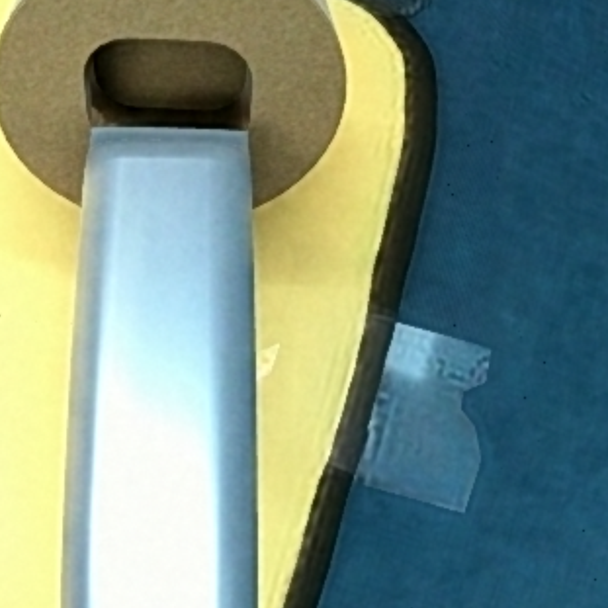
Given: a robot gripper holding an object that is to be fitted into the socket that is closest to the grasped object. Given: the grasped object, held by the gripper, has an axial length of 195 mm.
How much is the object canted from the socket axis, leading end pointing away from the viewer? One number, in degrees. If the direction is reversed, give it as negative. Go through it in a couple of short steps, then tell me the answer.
Leading end at (170, 127)
50 mm back along its center line: (165, 314)
If it were straight, that would be at (165, 270)
The difference has a component of 52.9 px away from the viewer
At about 3.49 px/mm, that's 52.9 / 3.49 = 15.2 mm
Its tail end leans asin(15.2 / 50) = 18° that way, so its leading end points toward the viewer
So: -18

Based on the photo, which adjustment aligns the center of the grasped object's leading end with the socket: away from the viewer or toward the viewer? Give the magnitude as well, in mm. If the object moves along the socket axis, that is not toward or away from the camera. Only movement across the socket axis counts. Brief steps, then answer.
Leading end at (170, 127), socket at (168, 97)
Gap along the axis ≈ 1.7 mm
Pushed straight in, it lands at (170, 123)
Its miss has a component of 26.3 px away from the viewer
Scale that way ≈ 3.49 px/mm
Offset = 26.3 / 3.49 = 7.5 mm
So: 7.5 mm toward

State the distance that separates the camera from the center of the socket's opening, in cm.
18.9 cm

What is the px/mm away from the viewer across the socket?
3.6

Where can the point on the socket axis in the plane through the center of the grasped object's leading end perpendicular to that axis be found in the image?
(168, 101)
